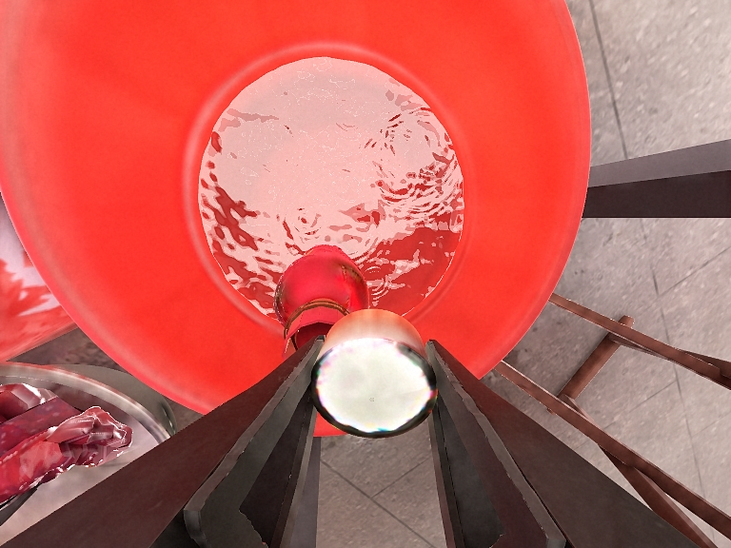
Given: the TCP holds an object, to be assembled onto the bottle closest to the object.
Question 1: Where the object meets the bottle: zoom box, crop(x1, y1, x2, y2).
crop(210, 140, 490, 420)
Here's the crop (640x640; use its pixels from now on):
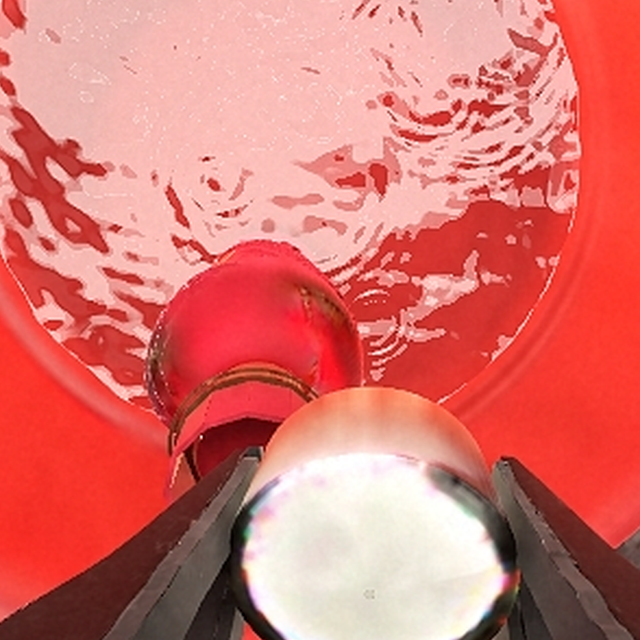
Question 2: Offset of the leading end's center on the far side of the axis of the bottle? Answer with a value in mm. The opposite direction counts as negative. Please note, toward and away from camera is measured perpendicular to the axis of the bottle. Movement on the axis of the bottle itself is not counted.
-11
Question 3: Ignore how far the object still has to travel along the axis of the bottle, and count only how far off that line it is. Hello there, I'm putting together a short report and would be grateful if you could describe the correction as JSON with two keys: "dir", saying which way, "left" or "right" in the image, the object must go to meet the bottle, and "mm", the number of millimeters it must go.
{"dir": "left", "mm": 26}
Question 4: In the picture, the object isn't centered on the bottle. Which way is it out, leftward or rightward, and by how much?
Rightward, 26 mm
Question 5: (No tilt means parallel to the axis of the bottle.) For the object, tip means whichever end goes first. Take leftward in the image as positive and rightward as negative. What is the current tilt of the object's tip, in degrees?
-12°
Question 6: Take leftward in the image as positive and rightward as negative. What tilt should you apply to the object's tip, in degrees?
12°
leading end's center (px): (372, 487)
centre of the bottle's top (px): (250, 487)
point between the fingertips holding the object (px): (373, 477)
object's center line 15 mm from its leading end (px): (370, 544)
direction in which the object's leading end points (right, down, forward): [0.06, -0.30, 0.95]
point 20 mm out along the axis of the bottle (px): (245, 548)
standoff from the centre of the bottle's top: 21 mm
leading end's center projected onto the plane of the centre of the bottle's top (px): (356, 433)
